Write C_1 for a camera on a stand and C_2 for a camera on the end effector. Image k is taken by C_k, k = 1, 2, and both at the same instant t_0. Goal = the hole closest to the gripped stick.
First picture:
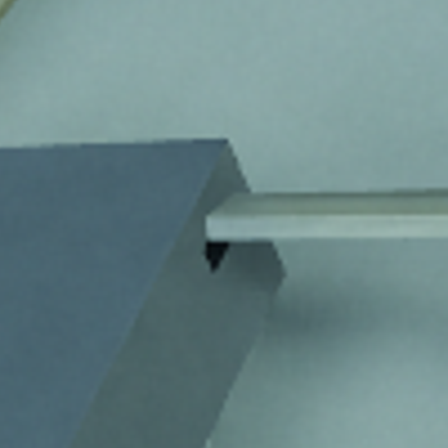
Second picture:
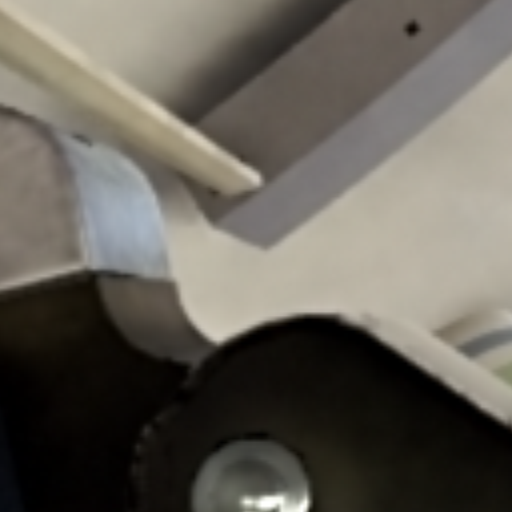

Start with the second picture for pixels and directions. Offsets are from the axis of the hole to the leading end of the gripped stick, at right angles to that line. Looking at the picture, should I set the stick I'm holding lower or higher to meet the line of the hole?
higher
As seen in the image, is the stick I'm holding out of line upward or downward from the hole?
downward
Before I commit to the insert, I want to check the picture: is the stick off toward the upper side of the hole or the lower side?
It's off toward the lower side in the picture.
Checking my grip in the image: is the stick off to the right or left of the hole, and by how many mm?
Right, 2.7 mm
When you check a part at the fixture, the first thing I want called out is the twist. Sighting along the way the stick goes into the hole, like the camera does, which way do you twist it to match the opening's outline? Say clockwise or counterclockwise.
counterclockwise
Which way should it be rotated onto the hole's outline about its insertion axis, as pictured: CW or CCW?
CCW
